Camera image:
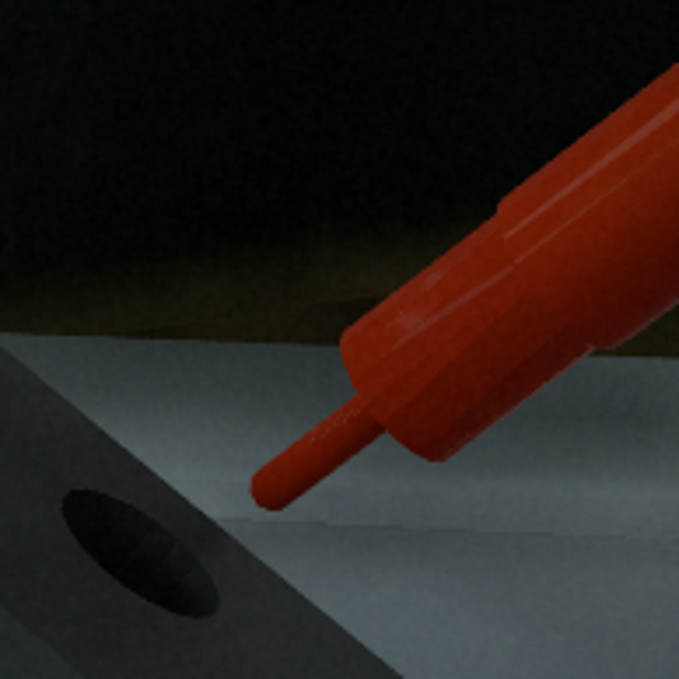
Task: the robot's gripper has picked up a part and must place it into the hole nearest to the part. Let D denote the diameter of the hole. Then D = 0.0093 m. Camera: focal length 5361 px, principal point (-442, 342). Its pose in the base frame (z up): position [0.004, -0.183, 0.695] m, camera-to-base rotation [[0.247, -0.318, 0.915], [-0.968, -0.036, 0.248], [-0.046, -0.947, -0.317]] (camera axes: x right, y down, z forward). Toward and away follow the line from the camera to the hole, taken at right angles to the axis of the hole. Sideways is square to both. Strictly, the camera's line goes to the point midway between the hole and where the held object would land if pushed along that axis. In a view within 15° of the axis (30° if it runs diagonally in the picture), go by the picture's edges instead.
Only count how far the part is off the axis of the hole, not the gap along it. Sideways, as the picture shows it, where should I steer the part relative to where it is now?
Further left

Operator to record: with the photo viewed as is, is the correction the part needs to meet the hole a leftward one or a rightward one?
Leftward

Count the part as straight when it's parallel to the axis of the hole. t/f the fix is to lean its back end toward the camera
false

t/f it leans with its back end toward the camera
true

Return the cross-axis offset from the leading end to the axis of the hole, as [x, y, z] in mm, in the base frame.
[-9.2, 3.2, 2.2]

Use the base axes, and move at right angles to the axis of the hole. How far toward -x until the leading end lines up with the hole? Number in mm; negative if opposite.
9

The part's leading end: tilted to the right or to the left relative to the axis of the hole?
left

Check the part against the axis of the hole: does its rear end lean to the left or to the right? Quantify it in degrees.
right, 14 degrees

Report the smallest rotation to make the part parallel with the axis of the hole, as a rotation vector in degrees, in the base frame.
[-13, 5, 3]

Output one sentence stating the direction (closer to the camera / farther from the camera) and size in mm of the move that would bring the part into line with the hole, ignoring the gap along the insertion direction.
Move it 10 mm closer to the camera.

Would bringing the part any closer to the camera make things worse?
No
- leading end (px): (255, 500)
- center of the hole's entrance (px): (140, 553)
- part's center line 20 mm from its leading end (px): (557, 272)
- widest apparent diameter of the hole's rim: 191 px
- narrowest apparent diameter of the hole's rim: 71 px
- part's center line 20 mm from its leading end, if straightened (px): (492, 196)
